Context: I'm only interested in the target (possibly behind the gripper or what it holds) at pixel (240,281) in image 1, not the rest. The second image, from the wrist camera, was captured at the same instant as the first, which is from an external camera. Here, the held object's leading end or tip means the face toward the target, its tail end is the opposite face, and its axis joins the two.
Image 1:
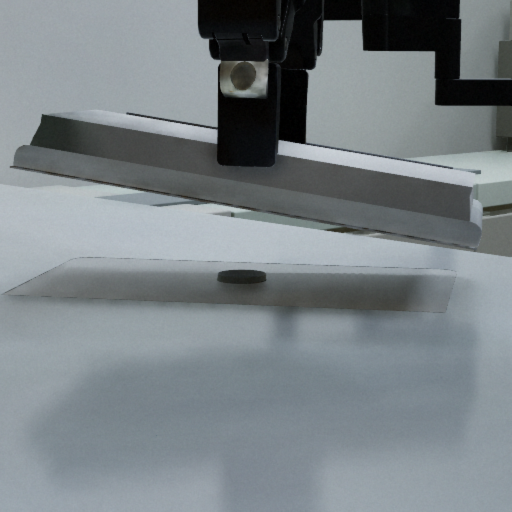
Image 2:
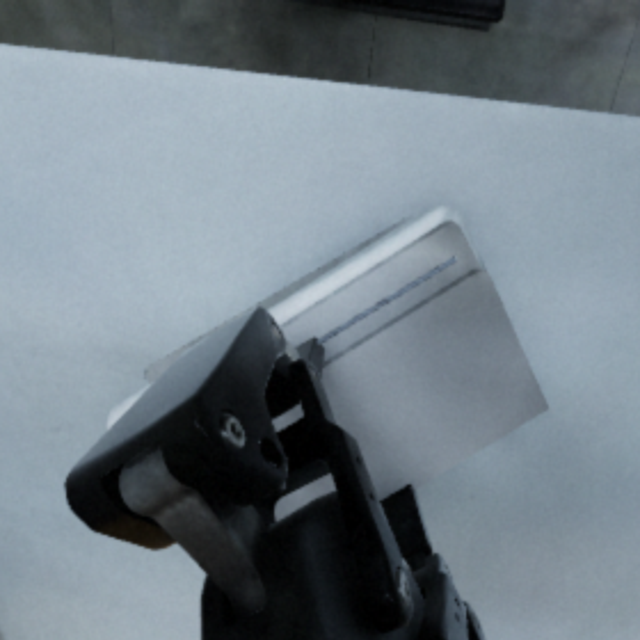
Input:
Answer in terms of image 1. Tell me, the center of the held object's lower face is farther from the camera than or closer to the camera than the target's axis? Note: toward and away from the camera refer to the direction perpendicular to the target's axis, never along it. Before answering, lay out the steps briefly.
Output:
Image 1: leading end at (260, 195), target at (240, 281)
Image 2: leading end at (330, 396), target at (313, 364)
Let g be the gap along the axis, d the offset away from image 1's camera, and s the offset to the right in image 1
s ≈ 8.2 mm
In image 1 it looks 34.8 mm out along the axis: 0.98 g + 0.19 d = 34.8
In image 2 it looks 9.7 mm across the axis (right is positive): -0.75 d + 0.66 s = 9.7
Solving: g = 36.6 mm, d = -5.7 mm
Answer: Closer
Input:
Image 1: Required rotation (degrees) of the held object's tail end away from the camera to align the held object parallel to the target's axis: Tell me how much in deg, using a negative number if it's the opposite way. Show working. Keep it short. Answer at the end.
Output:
If it were straight, the held object would be seen about 83° from end-on
It's seen about 83° from end-on
Its tail end leans 83 - 83 = 0°
Answer: 0
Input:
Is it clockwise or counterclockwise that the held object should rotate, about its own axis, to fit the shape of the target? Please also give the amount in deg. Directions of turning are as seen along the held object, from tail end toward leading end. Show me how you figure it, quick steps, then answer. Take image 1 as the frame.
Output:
Across its leading end, its midline runs from (52, 159) to (480, 234)
Matched to the target, that would run from (53, 158) to (480, 234)
So it's rolled about 1° counterclockwise
Answer: 1° clockwise
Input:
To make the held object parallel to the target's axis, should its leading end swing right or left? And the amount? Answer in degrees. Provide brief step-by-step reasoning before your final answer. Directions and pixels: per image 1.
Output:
Leading end at (260, 195)
10 mm back along its center line: (264, 171)
If it were straight, that would be at (260, 170)
The difference has a component of 3.8 px right
At about 2.48 px/mm, that's 3.8 / 2.48 = 1.5 mm
Its tail end leans asin(1.5 / 10) = 9° that way, so its leading end points left
Answer: 9° right
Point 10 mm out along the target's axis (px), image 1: (240, 257)
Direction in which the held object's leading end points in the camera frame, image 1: [-0.15, 0.97, 0.17]
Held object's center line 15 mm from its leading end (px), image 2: (333, 410)
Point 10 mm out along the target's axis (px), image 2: (312, 372)
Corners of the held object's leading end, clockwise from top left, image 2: (100, 414), (444, 197), (533, 380), (235, 561)
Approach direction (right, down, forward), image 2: [0.00, -0.35, 0.94]
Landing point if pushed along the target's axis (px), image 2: (330, 363)
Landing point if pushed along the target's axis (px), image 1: (260, 284)
